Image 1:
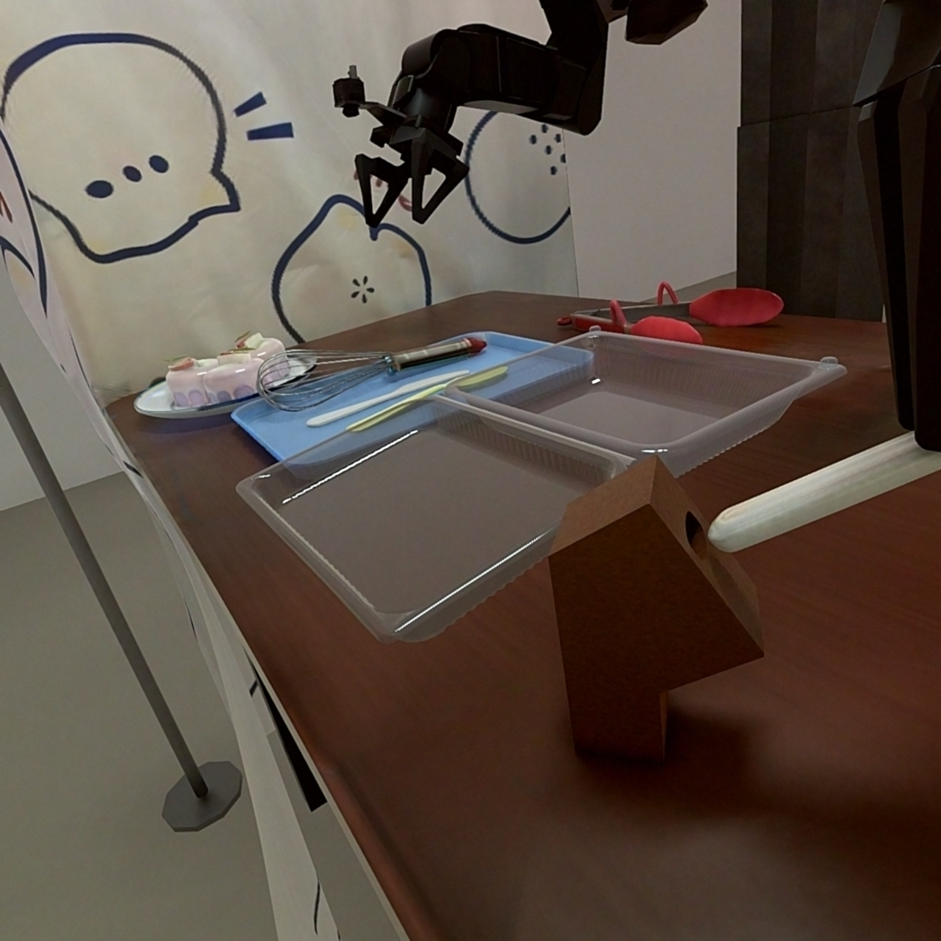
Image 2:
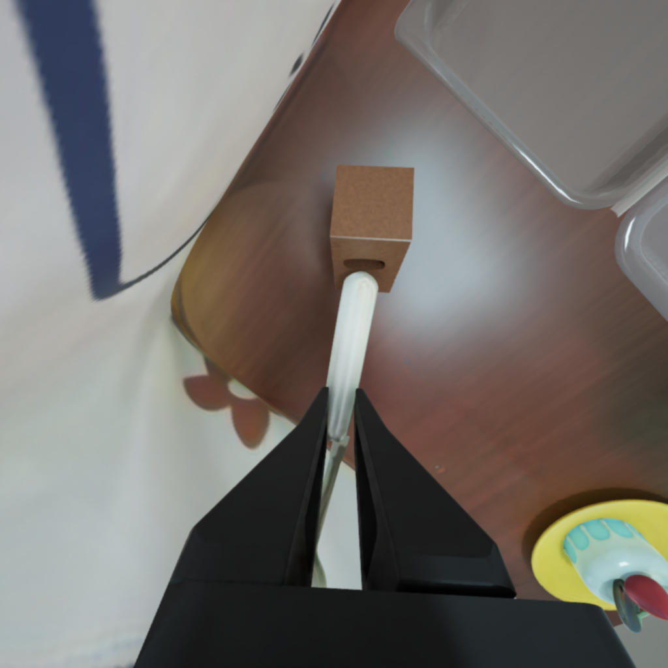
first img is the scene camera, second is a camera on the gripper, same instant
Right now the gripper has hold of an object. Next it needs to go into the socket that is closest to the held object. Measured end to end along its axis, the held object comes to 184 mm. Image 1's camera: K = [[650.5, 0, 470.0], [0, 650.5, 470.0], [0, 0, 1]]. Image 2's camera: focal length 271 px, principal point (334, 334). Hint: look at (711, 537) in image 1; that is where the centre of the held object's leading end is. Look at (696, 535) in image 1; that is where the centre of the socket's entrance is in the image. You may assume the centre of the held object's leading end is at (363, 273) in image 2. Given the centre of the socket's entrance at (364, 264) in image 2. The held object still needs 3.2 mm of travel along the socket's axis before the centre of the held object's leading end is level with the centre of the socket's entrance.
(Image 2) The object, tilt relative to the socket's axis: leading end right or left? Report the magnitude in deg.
Right, 6°

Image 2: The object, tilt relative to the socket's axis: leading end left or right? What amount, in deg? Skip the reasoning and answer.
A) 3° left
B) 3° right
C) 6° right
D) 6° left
C

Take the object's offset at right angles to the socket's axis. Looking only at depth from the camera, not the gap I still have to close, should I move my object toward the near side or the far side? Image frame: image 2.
Toward the near side.

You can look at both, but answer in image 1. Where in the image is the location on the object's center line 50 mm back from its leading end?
(887, 465)

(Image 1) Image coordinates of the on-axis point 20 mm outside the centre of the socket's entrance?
(758, 505)

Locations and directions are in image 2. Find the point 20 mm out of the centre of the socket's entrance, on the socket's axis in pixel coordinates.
(361, 302)

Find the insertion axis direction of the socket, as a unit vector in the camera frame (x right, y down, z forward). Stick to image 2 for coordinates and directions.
[0.09, -0.97, 0.21]

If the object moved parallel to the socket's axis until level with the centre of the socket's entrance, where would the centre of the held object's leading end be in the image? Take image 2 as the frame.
(363, 267)

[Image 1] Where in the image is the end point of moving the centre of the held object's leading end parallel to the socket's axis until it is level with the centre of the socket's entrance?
(701, 542)

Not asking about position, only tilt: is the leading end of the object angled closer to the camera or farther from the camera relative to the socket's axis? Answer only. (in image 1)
Farther

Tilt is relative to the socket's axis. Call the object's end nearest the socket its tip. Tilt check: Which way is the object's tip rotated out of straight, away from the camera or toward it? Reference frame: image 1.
The tip is rotated 6° away from the camera.
